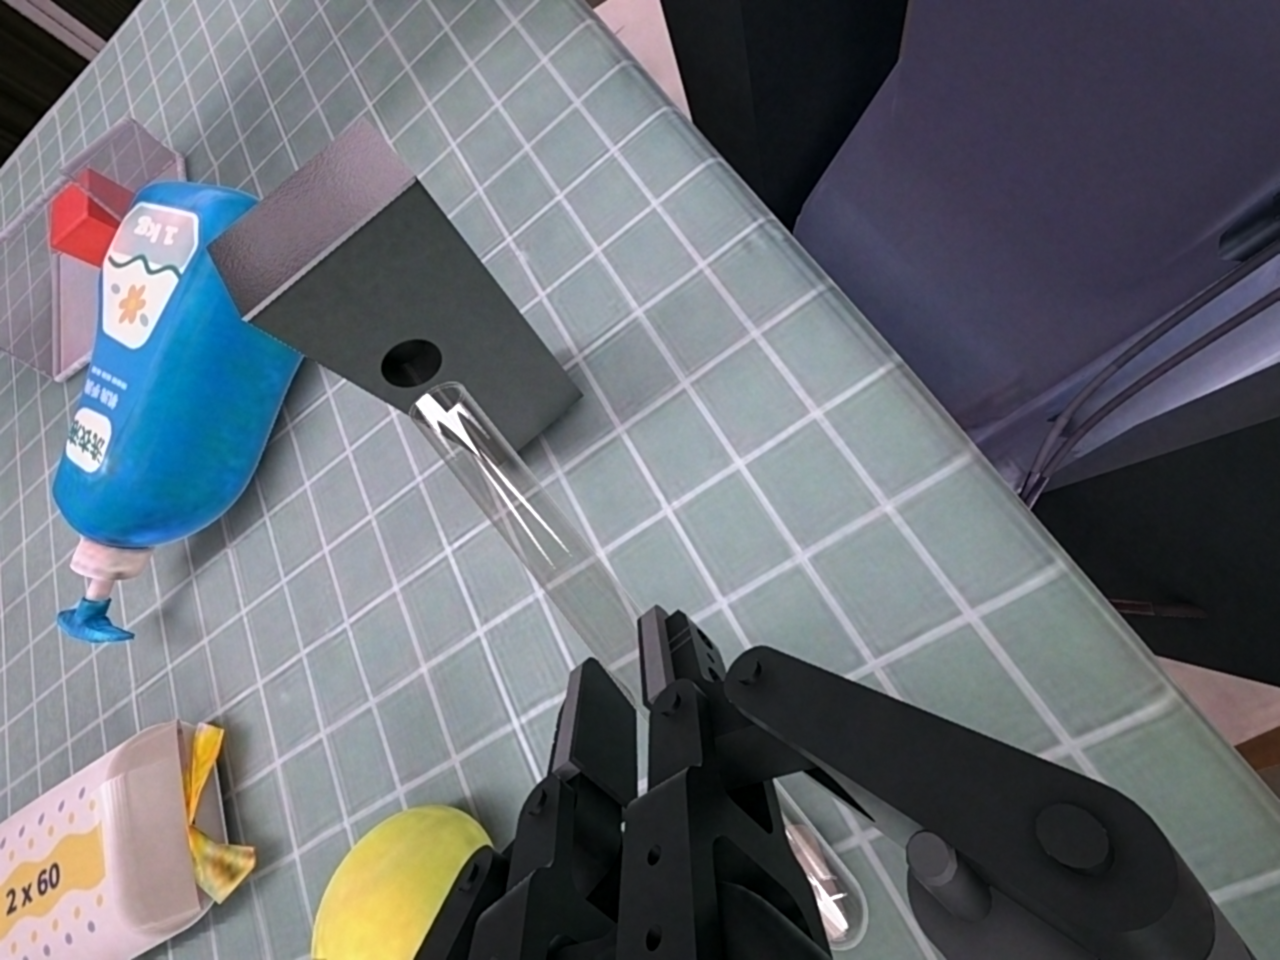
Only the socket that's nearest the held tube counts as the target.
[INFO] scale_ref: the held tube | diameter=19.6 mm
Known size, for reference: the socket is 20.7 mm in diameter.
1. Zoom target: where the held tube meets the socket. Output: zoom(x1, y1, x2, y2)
zoom(280, 220, 660, 600)
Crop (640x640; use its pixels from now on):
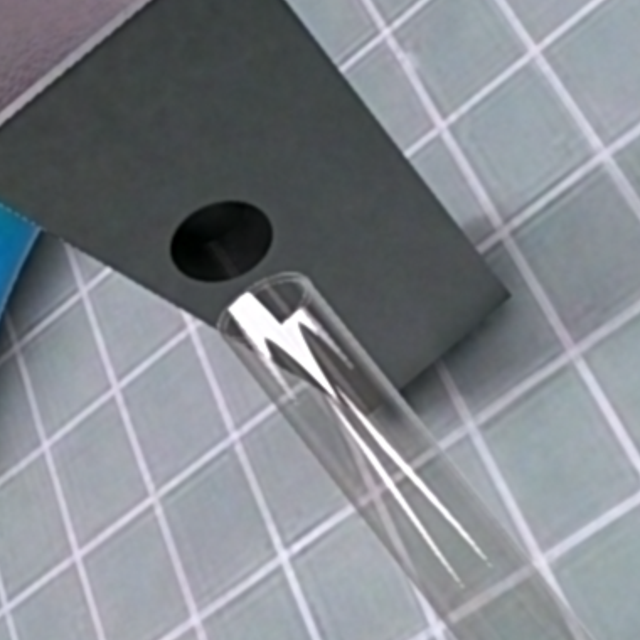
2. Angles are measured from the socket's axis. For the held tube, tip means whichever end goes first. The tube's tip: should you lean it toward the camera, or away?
away
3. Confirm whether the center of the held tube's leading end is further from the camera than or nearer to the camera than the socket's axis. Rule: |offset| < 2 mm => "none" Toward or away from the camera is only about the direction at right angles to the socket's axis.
nearer
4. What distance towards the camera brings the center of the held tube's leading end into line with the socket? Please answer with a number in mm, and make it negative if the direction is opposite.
-3
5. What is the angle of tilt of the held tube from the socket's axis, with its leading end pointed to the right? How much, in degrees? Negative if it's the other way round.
-3.8
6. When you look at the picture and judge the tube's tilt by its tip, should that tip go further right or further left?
The tip should go further right.
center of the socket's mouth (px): x=223, y=243
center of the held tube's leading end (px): x=264, y=307
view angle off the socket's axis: 44.3°
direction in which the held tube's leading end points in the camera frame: [-0.63, -0.77, 0.10]
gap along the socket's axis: 22 mm
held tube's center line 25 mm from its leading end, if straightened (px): x=327, y=399
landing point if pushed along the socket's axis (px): x=214, y=232
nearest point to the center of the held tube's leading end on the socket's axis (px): x=273, y=316
